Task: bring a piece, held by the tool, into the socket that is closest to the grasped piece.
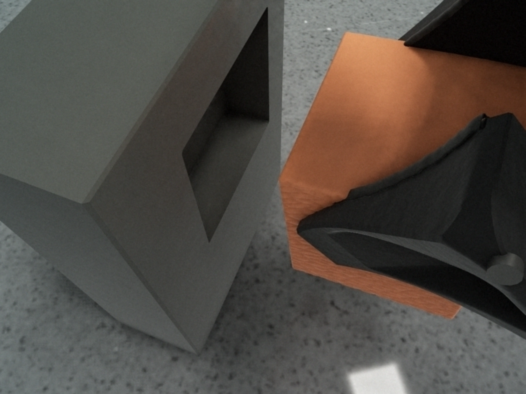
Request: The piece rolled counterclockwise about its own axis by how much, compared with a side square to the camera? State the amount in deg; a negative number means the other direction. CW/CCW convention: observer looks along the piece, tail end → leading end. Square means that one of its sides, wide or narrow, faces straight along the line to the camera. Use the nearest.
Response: -35

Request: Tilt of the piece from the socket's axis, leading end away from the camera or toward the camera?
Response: Away

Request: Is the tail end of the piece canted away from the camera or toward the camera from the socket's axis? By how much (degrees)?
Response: Toward, 5°

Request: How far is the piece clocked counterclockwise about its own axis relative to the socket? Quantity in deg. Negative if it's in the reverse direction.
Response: -1

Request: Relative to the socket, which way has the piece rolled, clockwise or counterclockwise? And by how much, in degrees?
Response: Clockwise, 1°
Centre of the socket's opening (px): [236, 133]
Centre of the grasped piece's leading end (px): [316, 157]
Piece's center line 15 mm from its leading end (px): [357, 167]
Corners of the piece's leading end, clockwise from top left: [344, 29], [340, 144], [291, 269], [276, 179]
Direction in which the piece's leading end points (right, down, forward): [-0.92, -0.26, 0.29]
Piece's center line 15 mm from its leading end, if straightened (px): [357, 170]
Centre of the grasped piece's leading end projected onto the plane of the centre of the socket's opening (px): [236, 132]
